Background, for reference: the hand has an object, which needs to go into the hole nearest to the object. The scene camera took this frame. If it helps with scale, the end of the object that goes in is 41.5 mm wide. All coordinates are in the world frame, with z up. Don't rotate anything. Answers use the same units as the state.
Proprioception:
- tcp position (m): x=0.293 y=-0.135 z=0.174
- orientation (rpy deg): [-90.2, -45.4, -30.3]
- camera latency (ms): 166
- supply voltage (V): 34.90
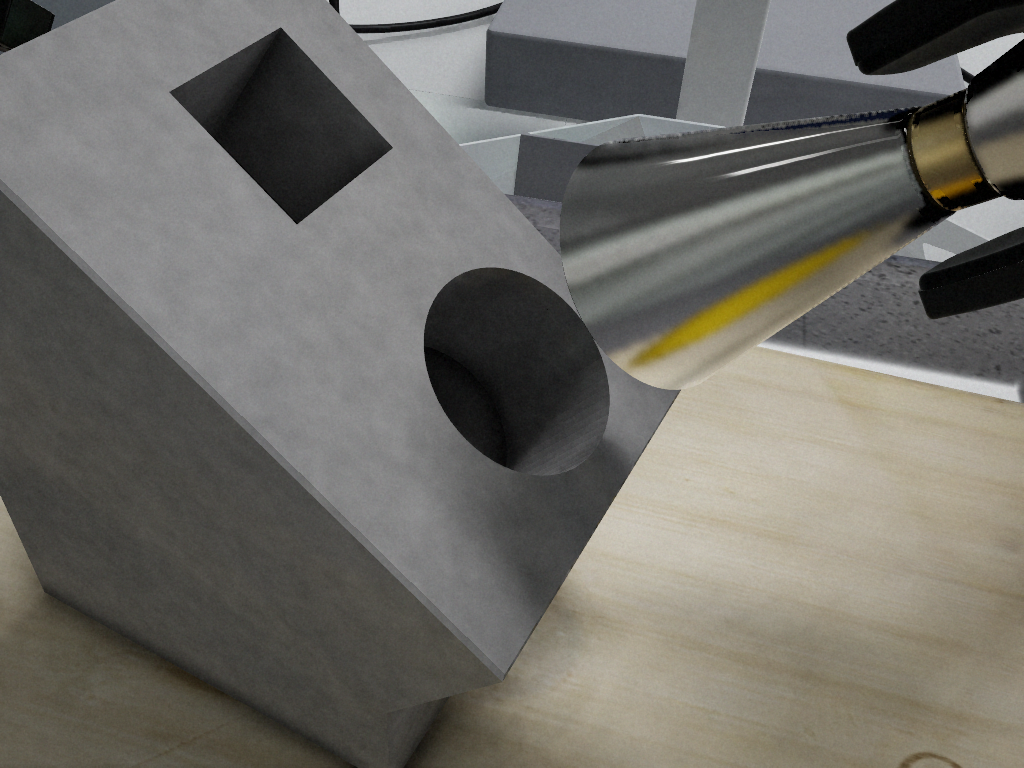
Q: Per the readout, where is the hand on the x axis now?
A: 0.293 m
